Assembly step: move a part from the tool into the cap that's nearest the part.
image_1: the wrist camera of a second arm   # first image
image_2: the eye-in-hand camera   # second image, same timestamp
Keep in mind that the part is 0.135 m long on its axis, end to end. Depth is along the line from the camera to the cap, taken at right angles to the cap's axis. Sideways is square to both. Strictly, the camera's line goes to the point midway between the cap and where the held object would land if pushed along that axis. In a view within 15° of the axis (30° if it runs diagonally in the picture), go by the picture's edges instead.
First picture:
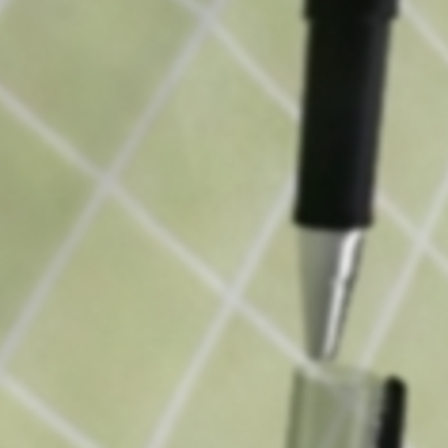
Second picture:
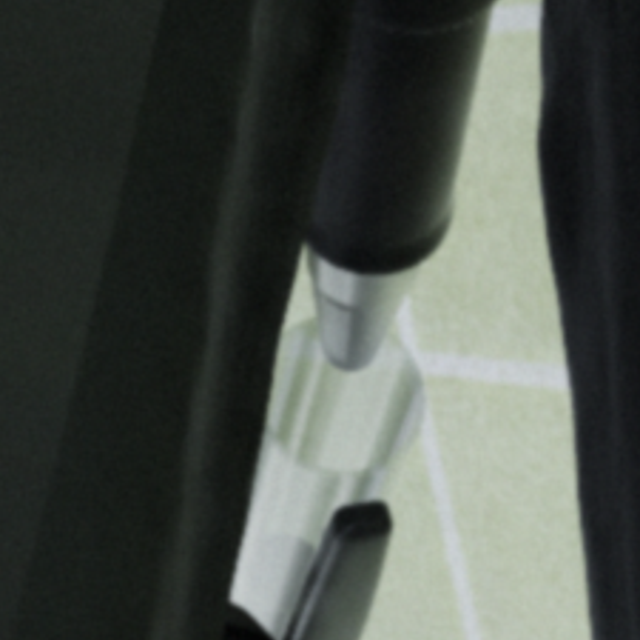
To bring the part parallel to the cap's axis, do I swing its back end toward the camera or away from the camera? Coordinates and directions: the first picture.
away

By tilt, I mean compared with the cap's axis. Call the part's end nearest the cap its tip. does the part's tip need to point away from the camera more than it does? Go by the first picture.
no

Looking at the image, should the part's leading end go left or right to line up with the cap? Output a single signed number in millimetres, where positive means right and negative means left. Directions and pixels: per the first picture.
2

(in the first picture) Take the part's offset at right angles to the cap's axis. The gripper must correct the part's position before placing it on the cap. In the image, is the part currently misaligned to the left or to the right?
To the left

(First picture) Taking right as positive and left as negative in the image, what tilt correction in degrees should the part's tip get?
-1.8°
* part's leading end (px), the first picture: (320, 359)
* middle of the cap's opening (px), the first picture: (337, 373)
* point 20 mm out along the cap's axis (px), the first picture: (360, 196)
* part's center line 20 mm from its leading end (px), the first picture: (335, 182)
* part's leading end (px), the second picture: (349, 348)
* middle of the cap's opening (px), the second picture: (341, 393)
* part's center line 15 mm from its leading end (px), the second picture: (370, 208)
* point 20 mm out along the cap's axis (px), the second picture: (394, 223)
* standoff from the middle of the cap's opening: 1 mm
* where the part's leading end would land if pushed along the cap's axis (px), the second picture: (345, 359)
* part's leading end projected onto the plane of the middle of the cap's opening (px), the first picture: (318, 371)

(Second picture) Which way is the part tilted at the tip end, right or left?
Right
